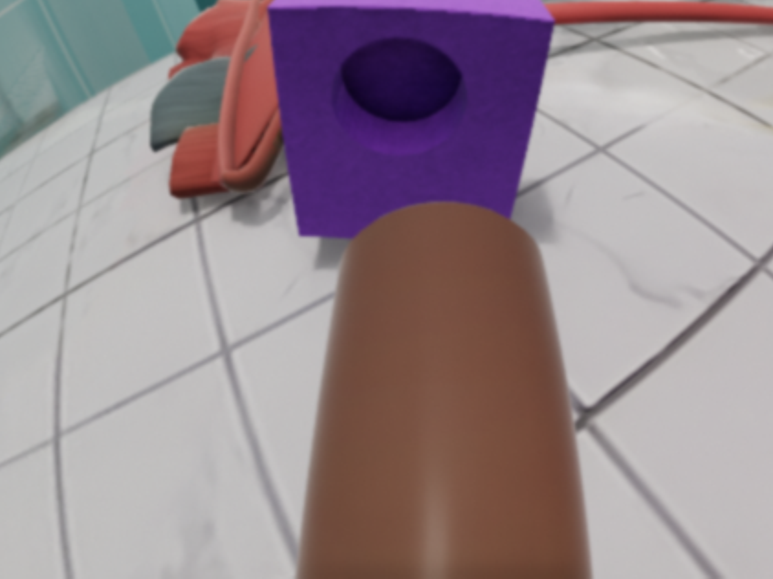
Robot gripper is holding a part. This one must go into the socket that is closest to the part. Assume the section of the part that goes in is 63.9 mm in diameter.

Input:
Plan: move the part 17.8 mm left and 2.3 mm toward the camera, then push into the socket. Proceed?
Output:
Yes. It's already straight, so go ahead.
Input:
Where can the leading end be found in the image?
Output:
(441, 274)
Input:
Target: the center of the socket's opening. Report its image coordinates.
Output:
(398, 100)
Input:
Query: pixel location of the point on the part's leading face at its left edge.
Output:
(343, 271)
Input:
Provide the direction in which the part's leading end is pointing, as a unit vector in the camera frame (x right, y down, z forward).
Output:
[0.03, -0.69, 0.72]
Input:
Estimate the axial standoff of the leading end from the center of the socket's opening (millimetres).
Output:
104.6 mm
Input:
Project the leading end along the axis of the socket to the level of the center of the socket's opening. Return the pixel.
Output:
(435, 105)
